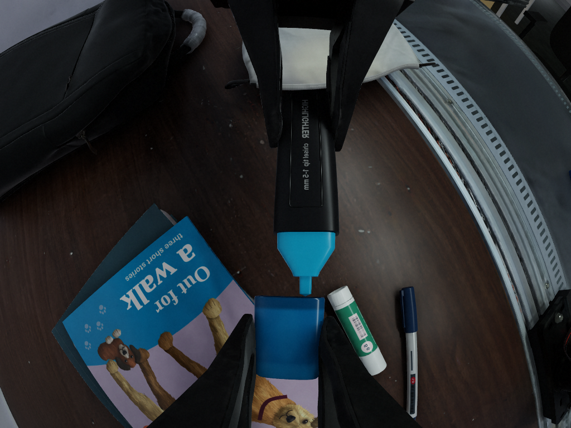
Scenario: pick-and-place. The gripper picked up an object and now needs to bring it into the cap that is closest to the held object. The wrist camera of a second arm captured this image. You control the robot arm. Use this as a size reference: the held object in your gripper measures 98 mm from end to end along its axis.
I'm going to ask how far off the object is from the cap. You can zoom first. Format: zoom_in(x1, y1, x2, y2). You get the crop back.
zoom_in(200, 190, 380, 370)
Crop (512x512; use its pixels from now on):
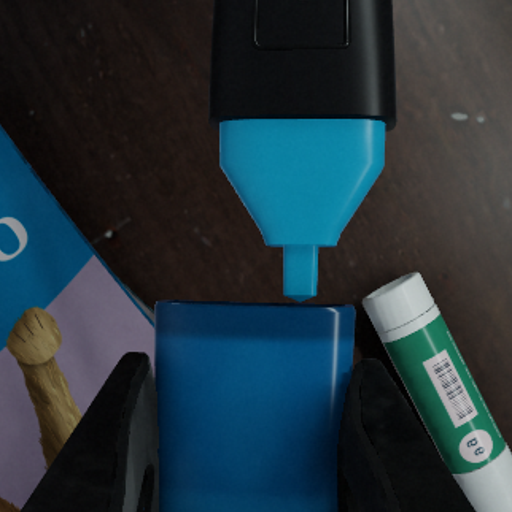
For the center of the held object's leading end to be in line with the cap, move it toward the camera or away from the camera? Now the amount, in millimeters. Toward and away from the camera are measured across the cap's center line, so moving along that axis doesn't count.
Unclear from this view: somewhere between 16.0 mm toward and 4.0 mm away. A closer look or another angle would help.
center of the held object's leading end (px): (300, 302)
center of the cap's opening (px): (255, 304)
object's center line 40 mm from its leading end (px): (303, 30)
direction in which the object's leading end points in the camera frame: [-0.03, 0.96, -0.28]
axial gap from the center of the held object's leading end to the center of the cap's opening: 0.3 mm
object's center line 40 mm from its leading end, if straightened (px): (303, 29)
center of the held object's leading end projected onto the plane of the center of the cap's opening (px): (299, 304)
